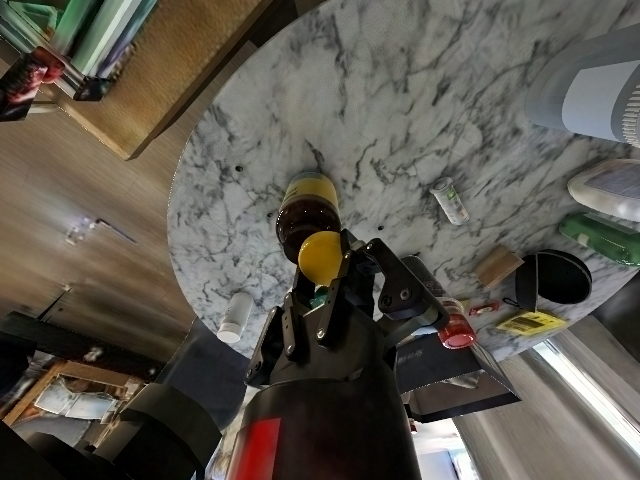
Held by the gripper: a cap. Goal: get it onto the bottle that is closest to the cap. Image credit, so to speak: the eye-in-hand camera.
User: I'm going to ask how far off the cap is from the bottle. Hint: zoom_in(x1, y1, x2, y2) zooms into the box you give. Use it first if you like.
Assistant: zoom_in(260, 150, 410, 300)
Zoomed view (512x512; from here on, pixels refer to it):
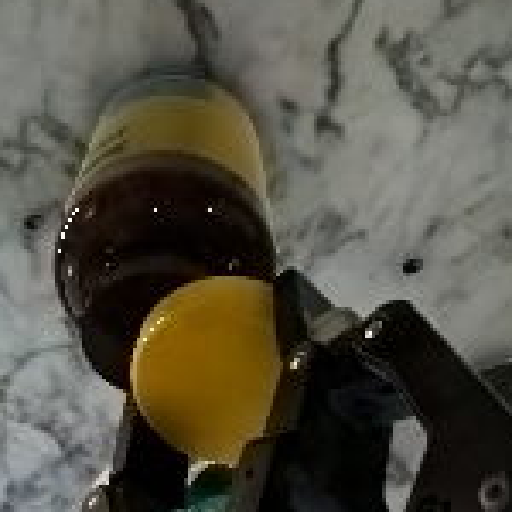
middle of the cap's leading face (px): [232, 362]
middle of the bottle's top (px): [159, 340]
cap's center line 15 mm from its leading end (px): [227, 392]
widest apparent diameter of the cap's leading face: 193 px
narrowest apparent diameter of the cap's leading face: 161 px
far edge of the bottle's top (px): [160, 400]
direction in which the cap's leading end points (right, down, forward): [0.12, -0.48, 0.87]
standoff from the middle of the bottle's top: 12.0 mm
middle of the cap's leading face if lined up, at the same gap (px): [157, 364]
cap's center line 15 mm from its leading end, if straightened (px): [234, 397]
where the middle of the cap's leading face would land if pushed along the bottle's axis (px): [230, 338]

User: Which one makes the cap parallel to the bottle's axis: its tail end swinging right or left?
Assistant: right

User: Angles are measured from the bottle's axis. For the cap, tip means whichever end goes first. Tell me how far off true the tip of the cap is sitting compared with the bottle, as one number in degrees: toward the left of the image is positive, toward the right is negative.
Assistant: -6.9°

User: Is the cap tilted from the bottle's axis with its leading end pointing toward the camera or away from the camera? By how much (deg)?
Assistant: away, 5.2 degrees

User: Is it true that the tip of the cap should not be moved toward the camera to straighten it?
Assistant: No
